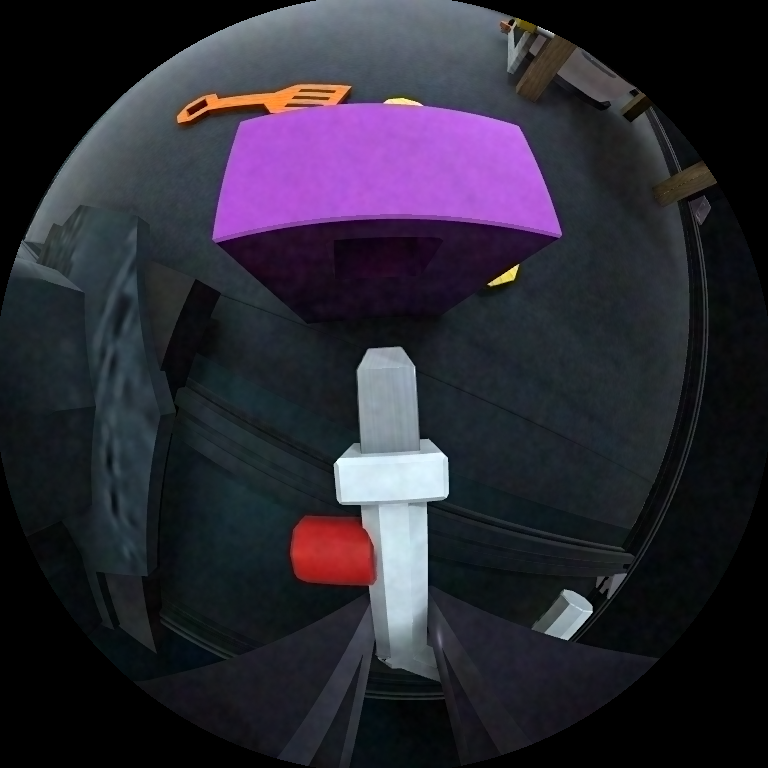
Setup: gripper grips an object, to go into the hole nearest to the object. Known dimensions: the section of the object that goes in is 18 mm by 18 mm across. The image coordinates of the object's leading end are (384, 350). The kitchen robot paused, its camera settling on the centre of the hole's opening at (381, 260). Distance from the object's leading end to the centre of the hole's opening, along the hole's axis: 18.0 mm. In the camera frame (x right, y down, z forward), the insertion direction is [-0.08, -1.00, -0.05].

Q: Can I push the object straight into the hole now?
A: No. Tilt the object's tail end 7 deg away from the camera, pivoting on its leading end. Twist it 6 deg clockwise, as seen from its tail end. Move the object 1 mm right. Then guide it straight in.
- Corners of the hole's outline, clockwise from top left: (324, 241), (445, 237), (420, 276), (335, 280)
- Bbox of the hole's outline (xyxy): [324, 237, 445, 280]
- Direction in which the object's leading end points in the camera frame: [-0.06, -1.00, 0.07]
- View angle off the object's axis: 79 deg
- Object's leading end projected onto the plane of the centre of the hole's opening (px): (377, 260)
